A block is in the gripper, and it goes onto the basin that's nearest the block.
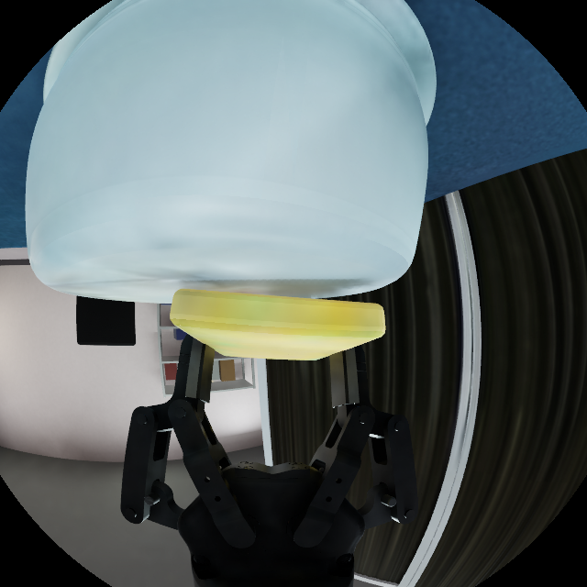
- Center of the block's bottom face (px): (274, 328)
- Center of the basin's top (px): (219, 294)
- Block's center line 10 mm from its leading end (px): (274, 347)
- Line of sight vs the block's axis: 78°
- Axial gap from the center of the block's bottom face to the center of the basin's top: 18.1 mm
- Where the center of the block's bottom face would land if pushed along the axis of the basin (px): (273, 292)
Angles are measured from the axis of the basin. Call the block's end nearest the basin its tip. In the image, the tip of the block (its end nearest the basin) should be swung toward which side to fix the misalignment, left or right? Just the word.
left
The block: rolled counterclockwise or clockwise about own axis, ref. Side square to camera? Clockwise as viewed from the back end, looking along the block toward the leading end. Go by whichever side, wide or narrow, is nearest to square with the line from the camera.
Clockwise
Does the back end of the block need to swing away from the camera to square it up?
Yes
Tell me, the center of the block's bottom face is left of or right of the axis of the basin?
Right
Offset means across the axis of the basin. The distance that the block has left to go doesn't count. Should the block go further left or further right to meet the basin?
left
